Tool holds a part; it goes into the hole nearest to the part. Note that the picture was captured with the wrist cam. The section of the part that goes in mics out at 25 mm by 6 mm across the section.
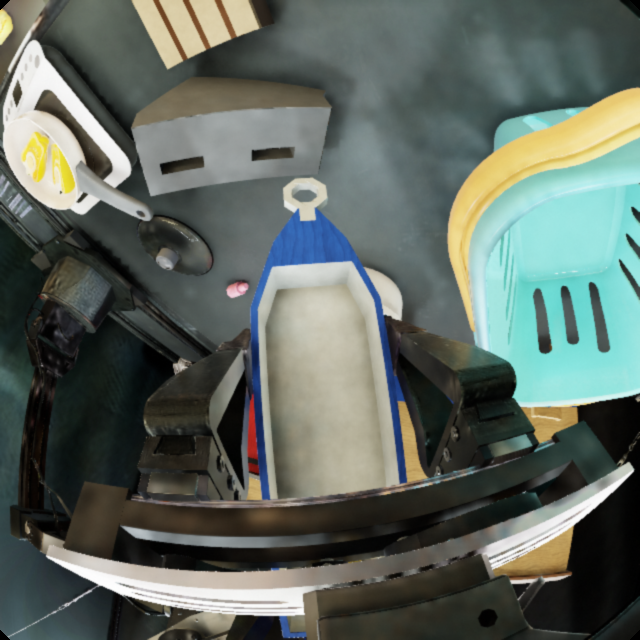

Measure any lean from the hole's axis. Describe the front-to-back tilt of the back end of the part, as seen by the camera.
Leaning away from the camera

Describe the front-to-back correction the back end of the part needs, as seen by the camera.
Leaning toward the camera

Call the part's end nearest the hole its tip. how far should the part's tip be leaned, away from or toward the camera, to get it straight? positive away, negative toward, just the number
+2°

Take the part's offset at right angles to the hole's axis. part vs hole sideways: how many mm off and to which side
12.0 mm, right

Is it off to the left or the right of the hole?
right

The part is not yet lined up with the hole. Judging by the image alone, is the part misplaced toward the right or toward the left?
Toward the right

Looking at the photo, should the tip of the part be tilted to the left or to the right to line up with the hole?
To the left.

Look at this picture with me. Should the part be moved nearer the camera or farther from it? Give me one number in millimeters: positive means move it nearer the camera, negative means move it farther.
+10.1 mm

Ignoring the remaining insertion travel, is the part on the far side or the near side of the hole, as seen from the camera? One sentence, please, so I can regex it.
It is on the far side.

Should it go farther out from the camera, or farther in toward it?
Farther in toward the camera, 10.1 mm.

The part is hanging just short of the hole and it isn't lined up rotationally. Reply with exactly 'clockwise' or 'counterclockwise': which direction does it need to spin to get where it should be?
clockwise

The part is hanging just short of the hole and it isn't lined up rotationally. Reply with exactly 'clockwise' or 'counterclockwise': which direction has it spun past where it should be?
counterclockwise

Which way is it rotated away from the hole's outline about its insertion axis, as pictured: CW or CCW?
CCW
